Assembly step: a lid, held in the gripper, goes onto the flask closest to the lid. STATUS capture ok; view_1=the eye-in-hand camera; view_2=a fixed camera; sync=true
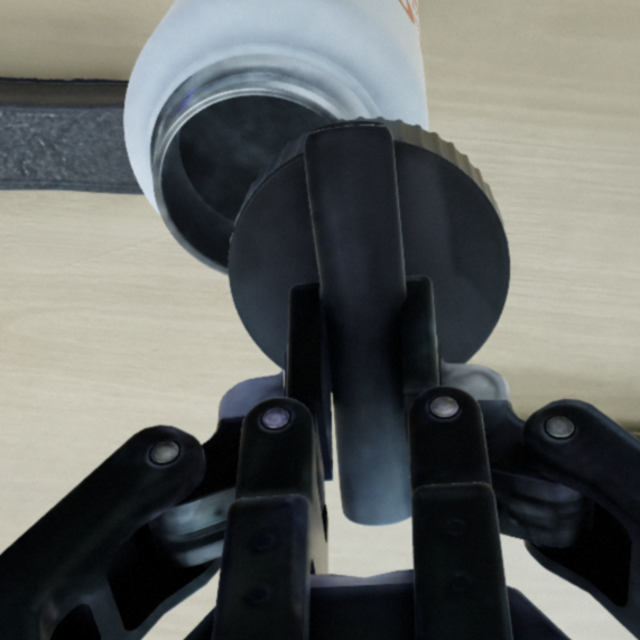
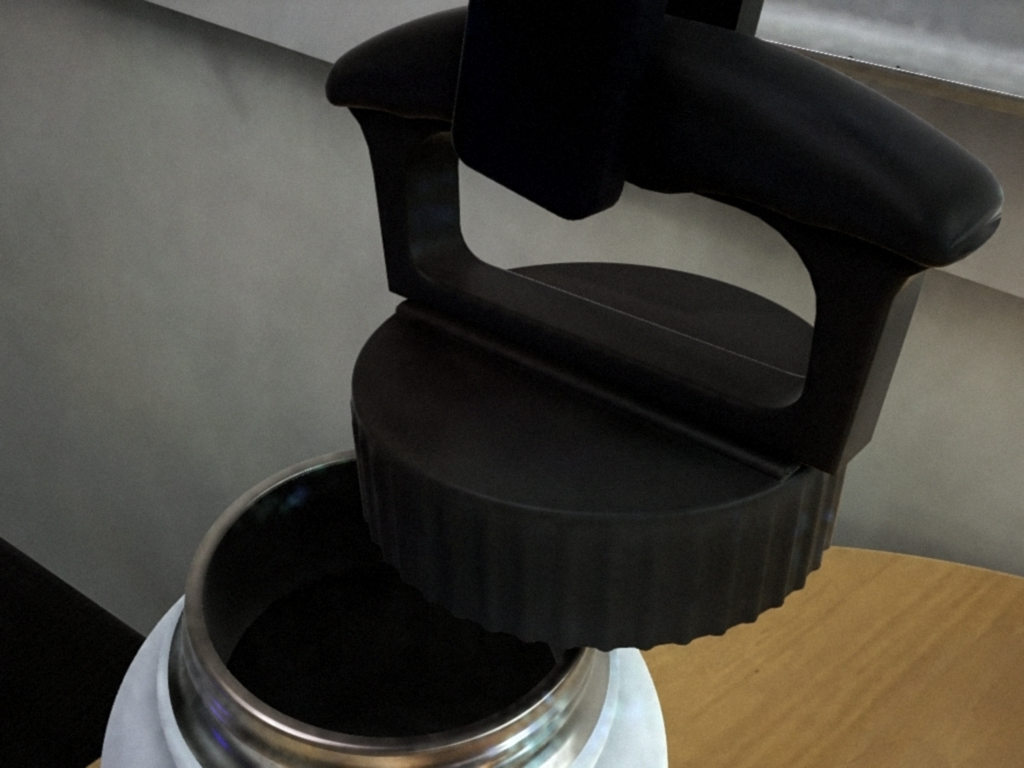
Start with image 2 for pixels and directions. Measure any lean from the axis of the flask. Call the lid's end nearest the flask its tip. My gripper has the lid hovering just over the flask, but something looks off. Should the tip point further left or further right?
Further left.
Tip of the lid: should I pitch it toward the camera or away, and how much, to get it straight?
Away, 5°
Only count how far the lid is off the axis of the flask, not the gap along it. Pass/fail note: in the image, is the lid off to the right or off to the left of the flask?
Off to the right
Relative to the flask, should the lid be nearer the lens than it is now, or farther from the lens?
Nearer
